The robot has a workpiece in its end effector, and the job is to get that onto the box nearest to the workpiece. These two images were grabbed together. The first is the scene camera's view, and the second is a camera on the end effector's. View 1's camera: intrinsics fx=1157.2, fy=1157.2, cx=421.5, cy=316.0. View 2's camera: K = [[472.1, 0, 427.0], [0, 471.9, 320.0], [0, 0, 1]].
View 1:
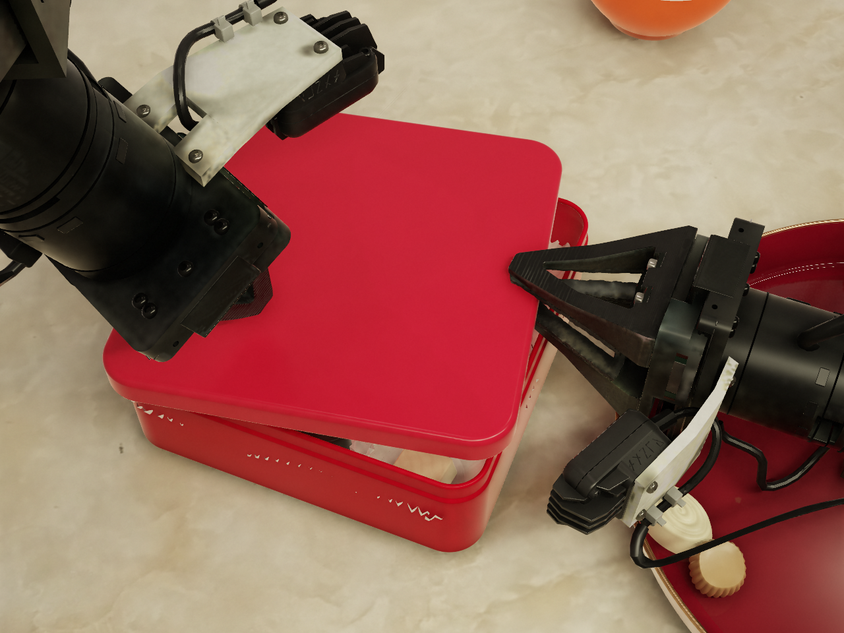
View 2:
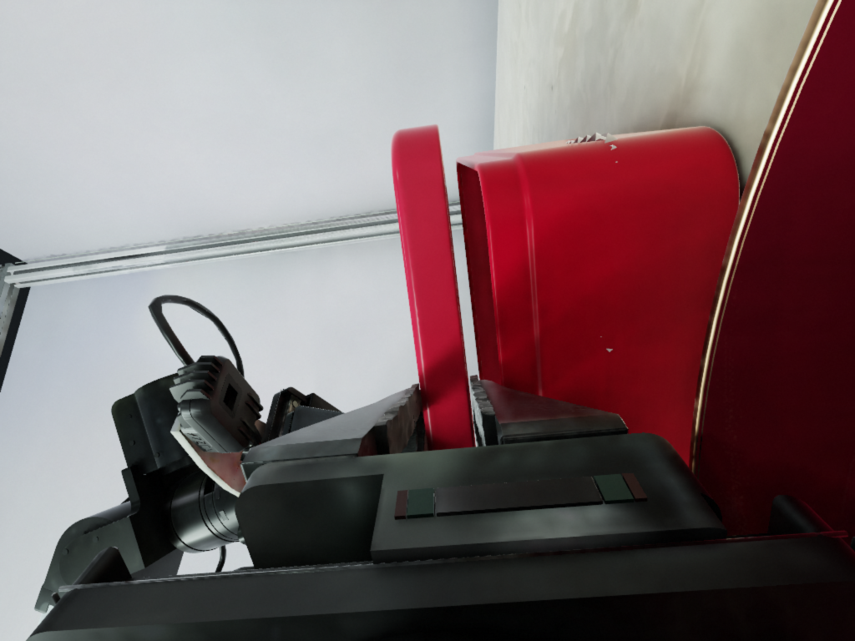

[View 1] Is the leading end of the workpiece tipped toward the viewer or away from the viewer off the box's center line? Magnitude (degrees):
0.6 deg toward
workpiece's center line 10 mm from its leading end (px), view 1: (347, 256)
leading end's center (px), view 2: (465, 354)
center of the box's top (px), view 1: (365, 283)
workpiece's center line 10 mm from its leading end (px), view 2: (445, 356)
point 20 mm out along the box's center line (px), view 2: (442, 360)

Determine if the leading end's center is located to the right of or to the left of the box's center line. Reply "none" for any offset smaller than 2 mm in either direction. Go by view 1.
left

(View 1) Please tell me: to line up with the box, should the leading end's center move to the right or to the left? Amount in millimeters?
7.8 mm right
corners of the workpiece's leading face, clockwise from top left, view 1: (222, 114), (564, 162), (508, 468), (95, 395)

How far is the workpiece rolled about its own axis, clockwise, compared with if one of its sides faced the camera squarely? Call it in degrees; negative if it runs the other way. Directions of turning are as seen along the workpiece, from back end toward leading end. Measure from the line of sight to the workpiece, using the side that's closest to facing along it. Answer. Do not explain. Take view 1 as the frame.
+17.3
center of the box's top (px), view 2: (483, 355)
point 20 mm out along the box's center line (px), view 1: (364, 257)

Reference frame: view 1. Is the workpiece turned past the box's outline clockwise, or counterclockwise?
counterclockwise

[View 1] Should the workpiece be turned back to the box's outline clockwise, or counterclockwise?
clockwise
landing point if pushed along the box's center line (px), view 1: (349, 281)
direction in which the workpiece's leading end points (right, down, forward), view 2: [0.99, -0.11, -0.07]

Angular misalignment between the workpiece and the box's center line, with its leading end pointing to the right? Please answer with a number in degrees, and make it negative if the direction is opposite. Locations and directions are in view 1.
+0.5
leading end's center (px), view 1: (348, 270)

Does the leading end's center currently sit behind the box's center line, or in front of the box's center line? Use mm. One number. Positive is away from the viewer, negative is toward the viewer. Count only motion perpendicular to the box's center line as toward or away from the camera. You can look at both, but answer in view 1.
+2.0

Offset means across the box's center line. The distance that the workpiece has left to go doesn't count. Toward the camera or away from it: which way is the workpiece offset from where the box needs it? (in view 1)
Away
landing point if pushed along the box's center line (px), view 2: (482, 352)
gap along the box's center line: 8.5 mm

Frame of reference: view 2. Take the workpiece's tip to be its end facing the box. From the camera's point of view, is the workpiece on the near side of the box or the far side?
The far side.

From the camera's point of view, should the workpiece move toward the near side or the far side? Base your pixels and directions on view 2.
Toward the near side.

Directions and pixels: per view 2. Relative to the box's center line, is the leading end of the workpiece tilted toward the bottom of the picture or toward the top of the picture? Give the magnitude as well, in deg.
0.6 deg down

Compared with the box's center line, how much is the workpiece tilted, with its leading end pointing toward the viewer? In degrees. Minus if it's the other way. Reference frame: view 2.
+0.6

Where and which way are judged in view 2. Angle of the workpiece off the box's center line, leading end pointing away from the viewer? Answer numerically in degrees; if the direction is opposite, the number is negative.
-0.6
